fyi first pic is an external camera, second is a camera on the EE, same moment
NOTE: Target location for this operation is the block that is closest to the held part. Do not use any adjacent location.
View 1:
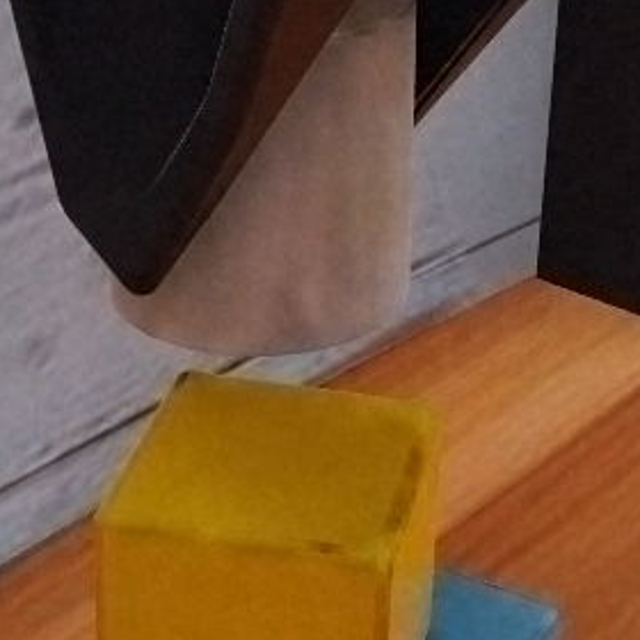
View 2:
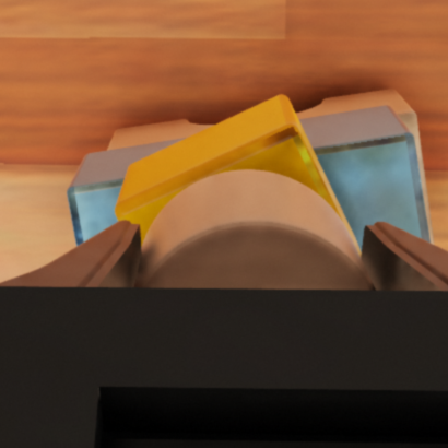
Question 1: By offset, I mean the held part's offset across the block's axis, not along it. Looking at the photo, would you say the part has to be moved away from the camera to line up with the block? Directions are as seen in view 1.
No

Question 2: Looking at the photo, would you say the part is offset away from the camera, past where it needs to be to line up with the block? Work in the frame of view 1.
Yes

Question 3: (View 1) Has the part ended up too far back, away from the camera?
Yes

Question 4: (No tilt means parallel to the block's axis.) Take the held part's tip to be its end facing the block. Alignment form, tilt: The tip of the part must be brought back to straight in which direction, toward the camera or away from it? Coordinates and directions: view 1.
The tip must be brought back 2° away from the camera.

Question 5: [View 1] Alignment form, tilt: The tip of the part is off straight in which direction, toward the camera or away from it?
The tip is off straight by 2° toward the camera.

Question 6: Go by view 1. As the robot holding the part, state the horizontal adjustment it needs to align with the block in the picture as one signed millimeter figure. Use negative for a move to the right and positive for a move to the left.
-1.9 mm

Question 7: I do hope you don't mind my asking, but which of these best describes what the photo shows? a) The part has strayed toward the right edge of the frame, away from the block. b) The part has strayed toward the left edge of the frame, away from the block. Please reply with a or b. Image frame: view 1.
b

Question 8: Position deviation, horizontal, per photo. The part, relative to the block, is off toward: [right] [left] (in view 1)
Left
